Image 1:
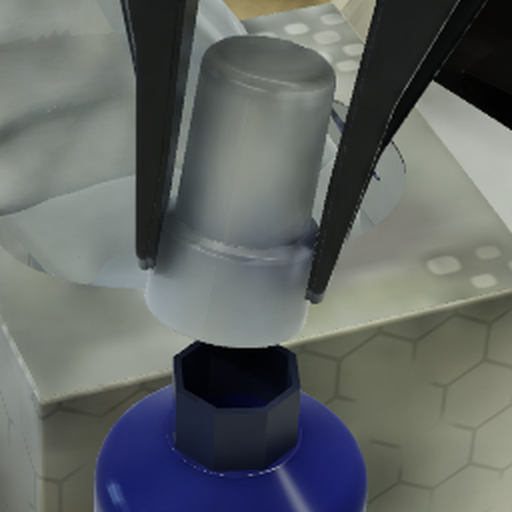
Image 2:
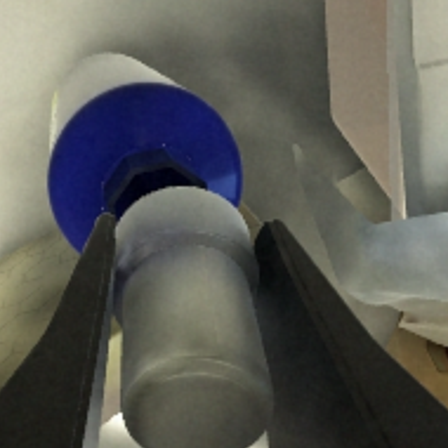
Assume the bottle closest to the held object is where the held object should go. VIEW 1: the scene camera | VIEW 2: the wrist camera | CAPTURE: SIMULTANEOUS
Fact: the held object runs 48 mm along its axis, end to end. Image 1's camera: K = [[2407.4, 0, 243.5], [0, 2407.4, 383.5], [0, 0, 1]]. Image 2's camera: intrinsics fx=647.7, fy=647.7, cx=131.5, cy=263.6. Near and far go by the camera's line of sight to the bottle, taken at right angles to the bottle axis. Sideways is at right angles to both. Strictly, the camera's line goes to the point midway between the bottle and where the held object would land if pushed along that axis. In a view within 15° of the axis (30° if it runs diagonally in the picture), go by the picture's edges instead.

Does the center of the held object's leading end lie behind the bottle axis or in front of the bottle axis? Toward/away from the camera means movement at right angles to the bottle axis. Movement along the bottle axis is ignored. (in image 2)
behind

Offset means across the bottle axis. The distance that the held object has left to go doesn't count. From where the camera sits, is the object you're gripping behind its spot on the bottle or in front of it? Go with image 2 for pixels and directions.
Behind

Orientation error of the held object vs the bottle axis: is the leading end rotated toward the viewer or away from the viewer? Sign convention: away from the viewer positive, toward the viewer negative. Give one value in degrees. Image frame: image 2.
-7

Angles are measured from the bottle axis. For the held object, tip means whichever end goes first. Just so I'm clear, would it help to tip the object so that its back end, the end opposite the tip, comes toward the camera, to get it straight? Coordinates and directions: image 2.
Yes

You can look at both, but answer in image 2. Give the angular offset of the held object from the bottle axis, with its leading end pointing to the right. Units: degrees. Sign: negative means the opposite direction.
11

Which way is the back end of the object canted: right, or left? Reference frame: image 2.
It's canted left.
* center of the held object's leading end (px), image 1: (225, 308)
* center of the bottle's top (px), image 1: (236, 371)
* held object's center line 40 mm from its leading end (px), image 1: (261, 100)
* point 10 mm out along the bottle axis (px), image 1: (237, 328)
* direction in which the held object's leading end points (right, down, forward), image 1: [-0.16, 0.86, 0.49]
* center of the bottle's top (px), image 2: (160, 213)
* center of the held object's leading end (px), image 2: (180, 248)
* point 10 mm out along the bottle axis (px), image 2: (167, 227)
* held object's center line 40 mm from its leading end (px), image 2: (196, 381)
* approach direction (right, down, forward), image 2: [-0.11, -0.36, 0.93]
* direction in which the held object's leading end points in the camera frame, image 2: [0.00, -0.54, 0.84]
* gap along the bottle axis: 10.5 mm
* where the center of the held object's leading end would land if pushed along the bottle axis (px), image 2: (172, 232)
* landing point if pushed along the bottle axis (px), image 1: (223, 353)

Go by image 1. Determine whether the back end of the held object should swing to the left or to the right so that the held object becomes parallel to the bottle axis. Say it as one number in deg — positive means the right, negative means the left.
-7

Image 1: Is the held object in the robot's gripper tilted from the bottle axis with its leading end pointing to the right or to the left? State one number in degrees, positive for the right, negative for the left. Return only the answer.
-7
